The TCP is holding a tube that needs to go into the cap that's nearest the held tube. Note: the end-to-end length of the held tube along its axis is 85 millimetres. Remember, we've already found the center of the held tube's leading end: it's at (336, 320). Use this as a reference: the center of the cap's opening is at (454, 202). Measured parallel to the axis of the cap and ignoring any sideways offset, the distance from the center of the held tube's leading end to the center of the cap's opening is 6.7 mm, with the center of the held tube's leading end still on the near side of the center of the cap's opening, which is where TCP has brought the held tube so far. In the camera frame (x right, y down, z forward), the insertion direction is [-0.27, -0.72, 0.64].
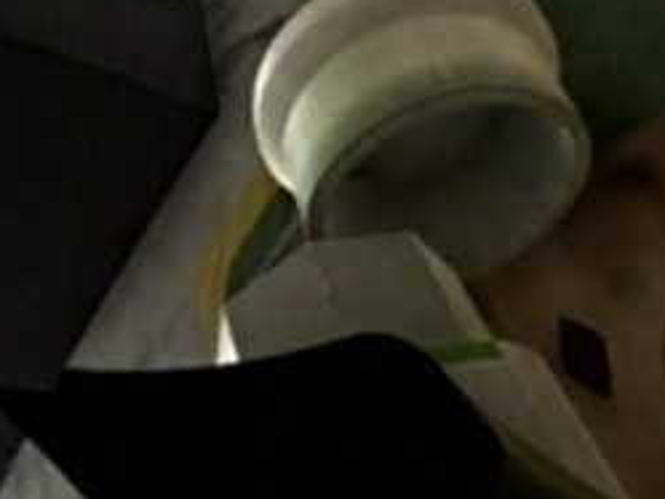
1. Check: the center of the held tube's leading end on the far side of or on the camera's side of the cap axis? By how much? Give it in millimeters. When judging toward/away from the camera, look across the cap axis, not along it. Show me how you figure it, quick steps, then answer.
Leading end at (336, 320), cap at (454, 202)
Gap along the axis ≈ 6.7 mm
Pushed straight in, it lands at (321, 263)
Its miss has a component of 15.1 px away from the camera
Scale that way ≈ 6.12 px/mm
Offset = 15.1 / 6.12 = 2.5 mm
Answer: 2.5 mm to the far side
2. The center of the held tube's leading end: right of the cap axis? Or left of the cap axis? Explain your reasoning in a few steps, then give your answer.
Leading end at (336, 320), cap at (454, 202)
Gap along the axis ≈ 6.7 mm
Pushed straight in, it lands at (321, 263)
Its miss has a component of 146.2 px left
Scale that way ≈ 10.38 px/mm
Offset = 146.2 / 10.38 = 14.1 mm
Answer: left
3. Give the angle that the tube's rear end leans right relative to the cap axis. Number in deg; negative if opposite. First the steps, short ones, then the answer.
Leading end at (336, 320)
10 mm back along its center line: (374, 409)
If it were straight, that would be at (362, 416)
The difference has a component of 13.9 px right
At about 11.65 px/mm, that's 13.9 / 11.65 = 1.2 mm
Its rear end leans asin(1.2 / 10) = 7° that way, so its leading end points left
Answer: +7
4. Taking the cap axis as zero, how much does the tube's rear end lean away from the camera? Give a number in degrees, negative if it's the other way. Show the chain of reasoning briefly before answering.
If it were straight, the tube would be seen about 59° from end-on
It's seen about 56° from end-on
Its rear end leans 59 - 56 = 3° towards the camera, so its leading end points away from the camera
Answer: -3
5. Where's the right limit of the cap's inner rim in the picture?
(576, 160)
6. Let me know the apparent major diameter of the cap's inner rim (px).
265
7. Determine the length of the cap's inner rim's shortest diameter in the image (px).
160
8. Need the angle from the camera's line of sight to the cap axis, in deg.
53
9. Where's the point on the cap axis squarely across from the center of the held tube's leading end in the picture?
(478, 257)
